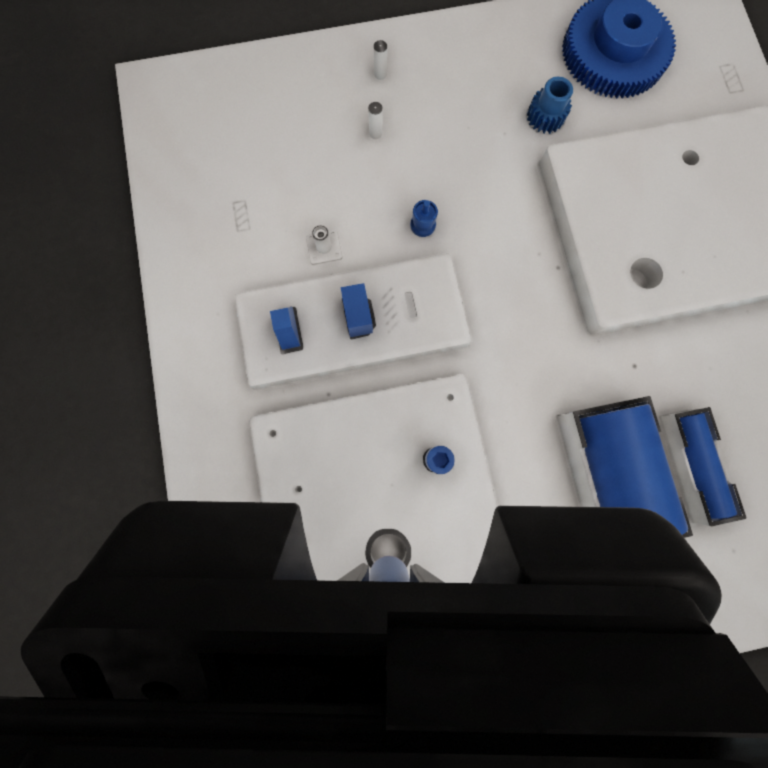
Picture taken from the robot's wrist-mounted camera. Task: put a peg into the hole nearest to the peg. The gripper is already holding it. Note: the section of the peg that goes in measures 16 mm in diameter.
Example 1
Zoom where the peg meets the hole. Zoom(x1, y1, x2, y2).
zoom(340, 510, 450, 620)
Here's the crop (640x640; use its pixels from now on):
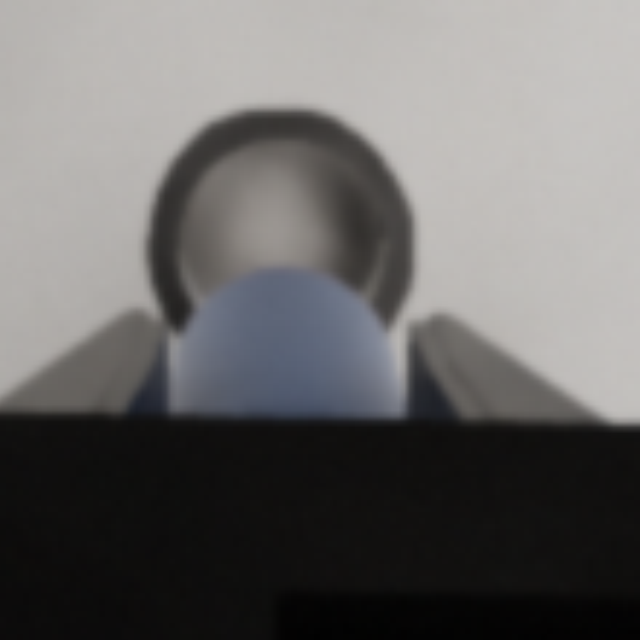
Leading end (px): [284, 385]
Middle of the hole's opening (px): [282, 248]
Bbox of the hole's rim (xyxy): [178, 139, 386, 358]
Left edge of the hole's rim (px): [176, 248]
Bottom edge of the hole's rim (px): [282, 359]
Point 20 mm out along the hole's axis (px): [286, 304]
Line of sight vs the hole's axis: 11°
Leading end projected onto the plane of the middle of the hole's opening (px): [277, 287]
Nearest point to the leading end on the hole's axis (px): [289, 339]
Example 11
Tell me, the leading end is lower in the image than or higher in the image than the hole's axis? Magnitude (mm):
Lower, 3 mm
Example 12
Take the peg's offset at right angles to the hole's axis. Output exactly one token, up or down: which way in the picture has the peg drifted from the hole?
down
